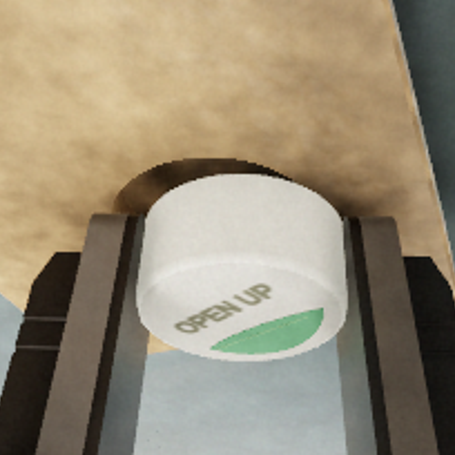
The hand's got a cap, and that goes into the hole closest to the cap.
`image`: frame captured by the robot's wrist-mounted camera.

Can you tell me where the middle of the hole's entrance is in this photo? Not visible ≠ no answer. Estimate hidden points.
x=216, y=228
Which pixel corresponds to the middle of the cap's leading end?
x=244, y=237
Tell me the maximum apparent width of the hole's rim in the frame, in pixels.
211 px
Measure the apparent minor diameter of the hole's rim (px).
127 px
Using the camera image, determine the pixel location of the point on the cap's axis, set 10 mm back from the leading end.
x=242, y=293
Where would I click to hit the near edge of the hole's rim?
x=218, y=157
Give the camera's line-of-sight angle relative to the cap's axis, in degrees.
55°
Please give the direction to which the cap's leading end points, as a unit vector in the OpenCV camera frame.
[0.02, -0.77, 0.64]
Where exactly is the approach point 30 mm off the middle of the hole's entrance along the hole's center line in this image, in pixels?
x=203, y=416
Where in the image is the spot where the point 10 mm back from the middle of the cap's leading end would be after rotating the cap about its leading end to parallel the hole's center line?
x=242, y=292
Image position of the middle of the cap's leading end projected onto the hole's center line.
x=215, y=238
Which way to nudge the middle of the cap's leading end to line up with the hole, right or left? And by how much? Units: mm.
left, 4 mm
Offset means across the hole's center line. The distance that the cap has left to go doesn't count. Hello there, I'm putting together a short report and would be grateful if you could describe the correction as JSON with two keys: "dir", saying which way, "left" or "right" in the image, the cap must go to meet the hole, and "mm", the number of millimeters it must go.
{"dir": "left", "mm": 4}
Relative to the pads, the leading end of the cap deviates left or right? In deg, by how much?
right, 1°
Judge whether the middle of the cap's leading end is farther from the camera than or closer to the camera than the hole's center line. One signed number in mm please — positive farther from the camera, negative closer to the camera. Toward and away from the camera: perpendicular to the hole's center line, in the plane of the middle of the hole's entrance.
-1
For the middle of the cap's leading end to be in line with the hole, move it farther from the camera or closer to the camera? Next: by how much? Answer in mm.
farther, 1 mm
